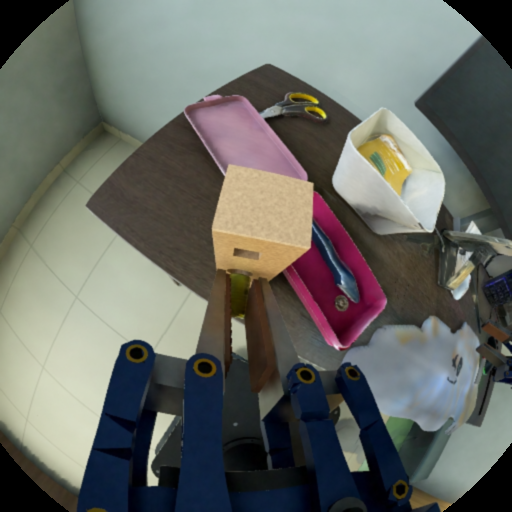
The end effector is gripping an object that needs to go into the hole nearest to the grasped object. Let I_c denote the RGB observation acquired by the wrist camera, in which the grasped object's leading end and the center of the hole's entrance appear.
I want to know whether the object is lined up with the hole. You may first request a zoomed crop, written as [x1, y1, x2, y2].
[190, 260, 290, 360]
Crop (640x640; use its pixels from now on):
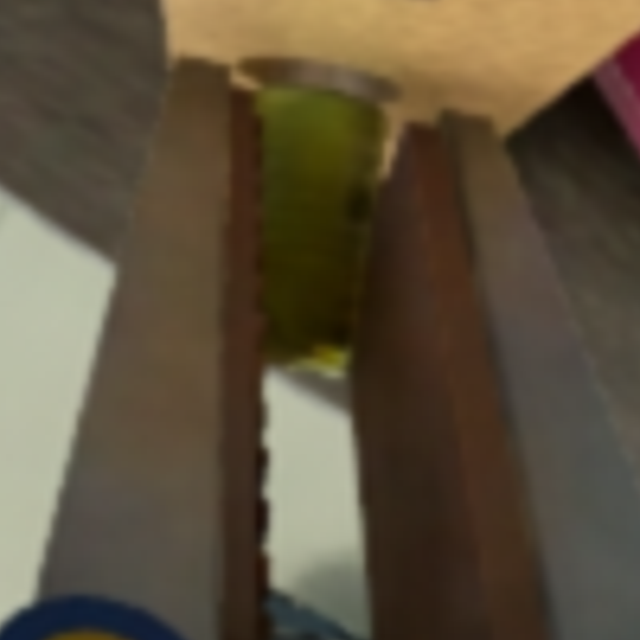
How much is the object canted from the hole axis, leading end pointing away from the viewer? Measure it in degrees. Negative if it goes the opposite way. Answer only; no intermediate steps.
1
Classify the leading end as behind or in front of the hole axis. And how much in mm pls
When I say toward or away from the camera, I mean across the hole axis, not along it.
Unclear from this view: probably between 6 mm in front and 6 mm behind. I'd look again from closer, or from another side.
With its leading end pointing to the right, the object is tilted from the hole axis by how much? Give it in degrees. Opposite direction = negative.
0
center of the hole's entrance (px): (320, 81)
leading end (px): (318, 100)
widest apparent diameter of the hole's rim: 175 px
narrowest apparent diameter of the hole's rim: 37 px
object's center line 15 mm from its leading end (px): (289, 273)
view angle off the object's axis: 78°
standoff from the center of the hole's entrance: 2 mm
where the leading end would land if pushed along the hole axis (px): (322, 76)
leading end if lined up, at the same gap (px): (316, 104)
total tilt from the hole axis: 1°
